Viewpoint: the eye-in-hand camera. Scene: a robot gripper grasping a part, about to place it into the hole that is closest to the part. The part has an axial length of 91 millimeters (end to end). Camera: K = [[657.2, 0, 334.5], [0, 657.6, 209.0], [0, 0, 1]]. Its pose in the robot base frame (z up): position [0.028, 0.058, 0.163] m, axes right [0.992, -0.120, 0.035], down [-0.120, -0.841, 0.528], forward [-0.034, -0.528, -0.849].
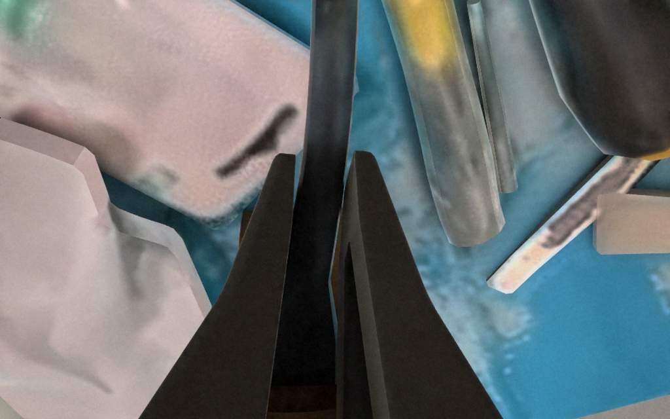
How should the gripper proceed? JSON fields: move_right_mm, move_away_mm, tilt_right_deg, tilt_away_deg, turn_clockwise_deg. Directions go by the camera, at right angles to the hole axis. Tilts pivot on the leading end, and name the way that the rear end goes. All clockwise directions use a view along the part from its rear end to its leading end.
{"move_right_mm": 0.4, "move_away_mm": -0.1, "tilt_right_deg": -5, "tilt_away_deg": -20, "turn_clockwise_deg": 0}

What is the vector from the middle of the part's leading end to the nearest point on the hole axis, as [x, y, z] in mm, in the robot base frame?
[0.4, -0.1, 0.1]

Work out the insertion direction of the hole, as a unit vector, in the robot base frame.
[-0.13, -0.99, 0.00]

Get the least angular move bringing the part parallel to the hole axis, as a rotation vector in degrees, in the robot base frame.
[20, -3, 5]
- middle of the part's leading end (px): (296, 380)
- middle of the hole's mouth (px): (298, 393)
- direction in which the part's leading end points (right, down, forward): [-0.07, 0.98, 0.20]
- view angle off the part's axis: 63.6°
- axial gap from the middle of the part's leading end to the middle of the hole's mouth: 3.5 mm
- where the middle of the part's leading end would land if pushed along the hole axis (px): (296, 392)
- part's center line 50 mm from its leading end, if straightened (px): (288, 153)
